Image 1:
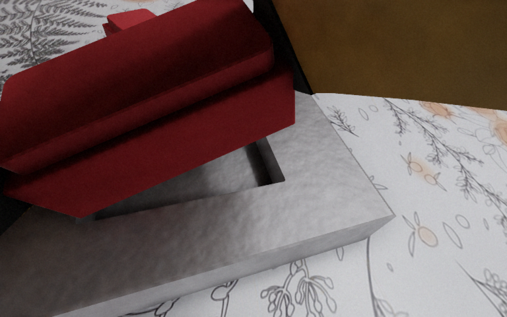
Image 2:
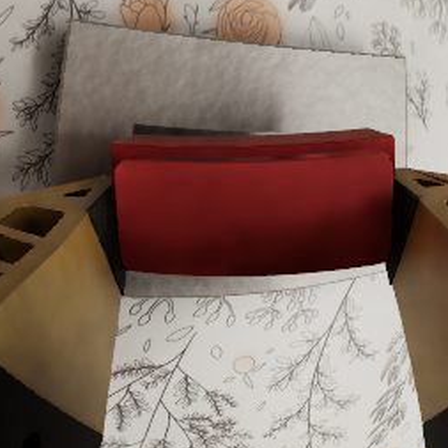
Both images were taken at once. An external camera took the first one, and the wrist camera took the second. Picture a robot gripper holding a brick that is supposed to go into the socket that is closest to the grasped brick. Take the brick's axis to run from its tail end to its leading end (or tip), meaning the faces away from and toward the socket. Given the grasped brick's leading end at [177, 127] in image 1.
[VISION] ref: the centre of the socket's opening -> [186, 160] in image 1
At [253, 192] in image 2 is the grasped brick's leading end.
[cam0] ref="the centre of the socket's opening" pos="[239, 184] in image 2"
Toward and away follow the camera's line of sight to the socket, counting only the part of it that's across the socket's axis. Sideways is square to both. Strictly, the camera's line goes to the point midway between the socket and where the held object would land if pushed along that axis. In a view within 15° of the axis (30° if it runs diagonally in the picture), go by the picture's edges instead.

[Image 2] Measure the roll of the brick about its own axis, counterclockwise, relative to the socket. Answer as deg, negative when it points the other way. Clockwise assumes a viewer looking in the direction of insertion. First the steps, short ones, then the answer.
Across its leading end, its midline runs from [135, 190] to [371, 183]
Matched to the socket, that would run from [135, 180] to [371, 192]
So it's rolled about 5° counterclockwise
=> 5
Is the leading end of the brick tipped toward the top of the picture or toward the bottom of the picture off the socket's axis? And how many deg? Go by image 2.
up, 13°
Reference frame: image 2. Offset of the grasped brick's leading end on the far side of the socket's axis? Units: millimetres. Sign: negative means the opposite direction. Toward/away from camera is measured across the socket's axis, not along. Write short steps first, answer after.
Image 2: leading end at [253, 192], socket at [239, 184]
Image 1: leading end at [177, 127], socket at [186, 160]
Let g be the gap along the axis, d the offset away from image 2's camera, and s the offset downward in image 2
s ≈ 0.3 mm
In image 2 it looks 4.5 mm out along the axis: 0.33 g + 0.94 d = 4.5
In image 1 it looks 10.1 mm out along the axis: 0.62 g - 0.35 d - 0.7 s = 10.1
Solving: g = 16.1 mm, d = -0.9 mm
=> -0.9
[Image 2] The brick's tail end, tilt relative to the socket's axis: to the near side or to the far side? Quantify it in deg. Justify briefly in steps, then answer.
Leading end at [253, 192]
20 mm back along its center line: [254, 215]
If it were straight, that would be at [283, 207]
The difference has a component of 19.7 px to the near side
At about 4.16 px/mm, that's 19.7 / 4.16 = 4.7 mm
Its tail end leans asin(4.7 / 20) = 14° that way, so its leading end points to the far side
=> near side, 14°
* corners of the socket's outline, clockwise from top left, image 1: [87, 139], [257, 118], [286, 181], [75, 224]
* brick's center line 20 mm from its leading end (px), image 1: [139, 78]
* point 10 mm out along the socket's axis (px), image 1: [182, 141]
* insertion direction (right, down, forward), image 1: [-0.12, 0.62, 0.78]
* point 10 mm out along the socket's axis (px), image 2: [249, 189]
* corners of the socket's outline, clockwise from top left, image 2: [133, 123], [334, 132], [331, 227], [128, 232]
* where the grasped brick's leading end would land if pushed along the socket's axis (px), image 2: [236, 183]
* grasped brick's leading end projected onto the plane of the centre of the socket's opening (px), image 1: [183, 160]
